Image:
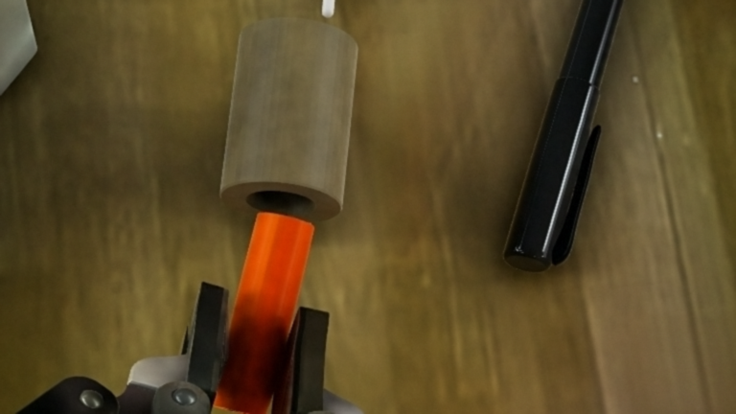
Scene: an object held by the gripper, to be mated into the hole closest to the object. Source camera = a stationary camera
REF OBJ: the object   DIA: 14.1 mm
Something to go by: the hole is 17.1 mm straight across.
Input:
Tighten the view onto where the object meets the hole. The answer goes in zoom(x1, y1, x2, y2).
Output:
zoom(160, 124, 450, 414)
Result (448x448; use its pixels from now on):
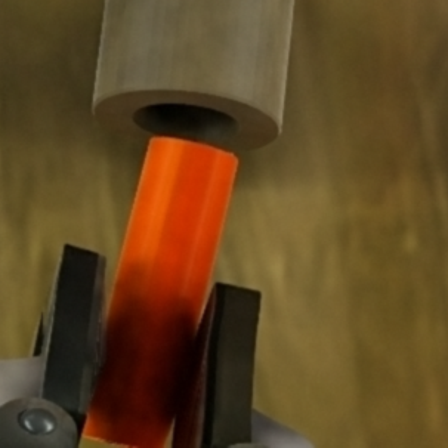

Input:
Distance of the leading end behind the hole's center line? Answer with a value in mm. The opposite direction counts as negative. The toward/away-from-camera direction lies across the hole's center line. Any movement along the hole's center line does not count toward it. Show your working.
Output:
Leading end at [194, 148], hole at [186, 122]
Gap along the axis ≈ 5.1 mm
Pushed straight in, it lands at [198, 117]
Its miss has a component of 6.5 px toward the viewer
Scale that way ≈ 2.12 px/mm
Offset = 6.5 / 2.12 = 3.1 mm
Answer: -3.1

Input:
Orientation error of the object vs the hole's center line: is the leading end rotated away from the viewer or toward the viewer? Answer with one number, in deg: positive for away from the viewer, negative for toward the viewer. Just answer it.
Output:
-10

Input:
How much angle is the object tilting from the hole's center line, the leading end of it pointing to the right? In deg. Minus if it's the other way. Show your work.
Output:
Leading end at [194, 148]
30 mm back along its center line: [148, 337]
If it were straight, that would be at [174, 335]
The difference has a component of 25.4 px to the left
At about 6.59 px/mm, that's 25.4 / 6.59 = 3.9 mm
Its back end leans asin(3.9 / 30) = 7° that way, so its leading end points to the right
Answer: 7
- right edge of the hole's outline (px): [240, 128]
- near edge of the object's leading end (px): [194, 141]
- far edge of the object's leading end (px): [195, 155]
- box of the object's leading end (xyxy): [150, 135, 238, 160]
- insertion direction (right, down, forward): [0.09, -0.94, 0.33]
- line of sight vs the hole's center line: 71 degrees
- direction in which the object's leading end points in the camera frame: [0.23, -0.96, 0.16]
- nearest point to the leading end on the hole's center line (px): [183, 153]
